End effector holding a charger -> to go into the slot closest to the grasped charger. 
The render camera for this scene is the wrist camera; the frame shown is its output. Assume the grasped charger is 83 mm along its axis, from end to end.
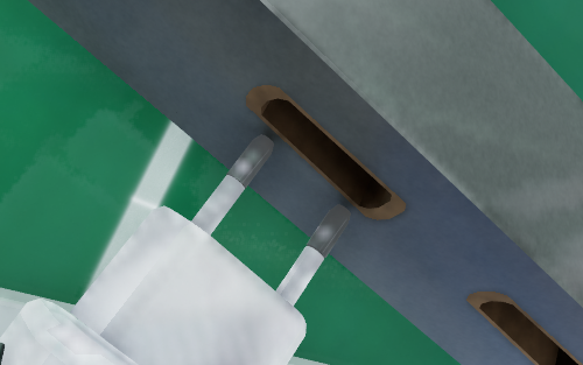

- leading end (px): (307, 173)
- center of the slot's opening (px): (327, 155)
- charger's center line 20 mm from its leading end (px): (236, 273)
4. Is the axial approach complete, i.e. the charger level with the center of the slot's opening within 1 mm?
yes
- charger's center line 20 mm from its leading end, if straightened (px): (253, 275)
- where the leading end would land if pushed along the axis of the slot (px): (309, 170)
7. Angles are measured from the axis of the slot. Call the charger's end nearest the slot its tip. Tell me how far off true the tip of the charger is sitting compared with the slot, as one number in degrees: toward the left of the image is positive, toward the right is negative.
-7°
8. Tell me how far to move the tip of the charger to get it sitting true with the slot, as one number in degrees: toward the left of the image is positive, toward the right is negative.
7°
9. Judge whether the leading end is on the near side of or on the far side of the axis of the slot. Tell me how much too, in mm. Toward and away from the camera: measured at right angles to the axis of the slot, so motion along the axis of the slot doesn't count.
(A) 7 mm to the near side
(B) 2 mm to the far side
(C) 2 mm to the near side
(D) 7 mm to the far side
D
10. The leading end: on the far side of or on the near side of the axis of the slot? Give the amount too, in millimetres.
far side, 7 mm
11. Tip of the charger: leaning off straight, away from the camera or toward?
Toward
